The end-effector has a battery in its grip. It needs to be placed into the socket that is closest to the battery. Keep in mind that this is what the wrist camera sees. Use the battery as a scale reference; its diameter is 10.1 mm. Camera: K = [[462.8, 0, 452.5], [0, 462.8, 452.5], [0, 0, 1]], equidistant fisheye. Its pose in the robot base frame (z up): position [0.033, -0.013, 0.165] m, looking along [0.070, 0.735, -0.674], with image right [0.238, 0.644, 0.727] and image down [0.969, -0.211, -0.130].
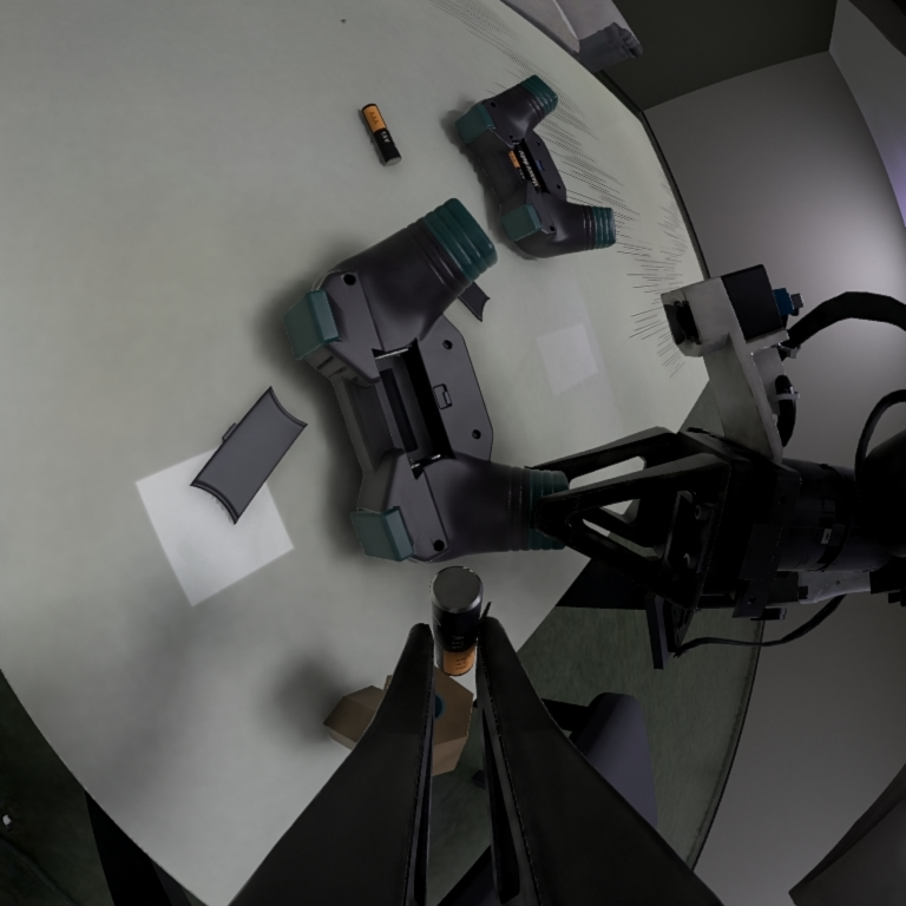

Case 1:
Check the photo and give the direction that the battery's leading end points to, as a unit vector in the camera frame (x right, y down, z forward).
[0.00, 0.69, 0.72]
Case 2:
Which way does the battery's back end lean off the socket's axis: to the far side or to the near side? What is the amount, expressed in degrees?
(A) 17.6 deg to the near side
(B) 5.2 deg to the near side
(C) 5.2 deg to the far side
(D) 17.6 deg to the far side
A
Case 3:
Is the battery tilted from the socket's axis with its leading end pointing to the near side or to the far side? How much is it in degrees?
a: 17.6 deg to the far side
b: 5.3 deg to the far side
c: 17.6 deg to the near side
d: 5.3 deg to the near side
a
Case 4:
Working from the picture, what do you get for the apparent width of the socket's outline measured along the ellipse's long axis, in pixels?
34 px
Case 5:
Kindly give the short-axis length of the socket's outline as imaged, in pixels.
28 px
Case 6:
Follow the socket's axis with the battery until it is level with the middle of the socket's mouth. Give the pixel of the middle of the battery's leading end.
(441, 712)
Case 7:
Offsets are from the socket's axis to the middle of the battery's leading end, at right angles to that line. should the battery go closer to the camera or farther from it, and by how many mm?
farther from the camera, 1 mm
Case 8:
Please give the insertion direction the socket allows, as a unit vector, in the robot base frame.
[0.83, 0.09, -0.54]
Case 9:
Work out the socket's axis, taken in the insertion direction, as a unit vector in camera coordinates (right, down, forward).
[-0.14, 0.86, 0.49]
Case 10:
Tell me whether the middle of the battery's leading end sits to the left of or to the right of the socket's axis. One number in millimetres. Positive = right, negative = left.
5
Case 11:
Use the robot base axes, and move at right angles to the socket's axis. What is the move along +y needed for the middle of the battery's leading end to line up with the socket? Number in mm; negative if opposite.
-2
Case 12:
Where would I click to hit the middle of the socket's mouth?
(425, 705)
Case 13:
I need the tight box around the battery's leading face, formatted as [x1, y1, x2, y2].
[436, 644, 473, 677]
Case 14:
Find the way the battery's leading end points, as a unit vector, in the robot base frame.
[0.72, 0.38, -0.58]
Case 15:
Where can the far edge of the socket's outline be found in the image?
(429, 692)
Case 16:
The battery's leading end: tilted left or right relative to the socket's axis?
Right
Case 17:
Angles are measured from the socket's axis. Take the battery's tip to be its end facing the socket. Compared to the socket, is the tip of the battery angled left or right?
Right.
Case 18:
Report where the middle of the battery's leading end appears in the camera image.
(455, 660)
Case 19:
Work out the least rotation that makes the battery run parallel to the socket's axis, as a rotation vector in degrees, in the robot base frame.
[-9, -5, -15]
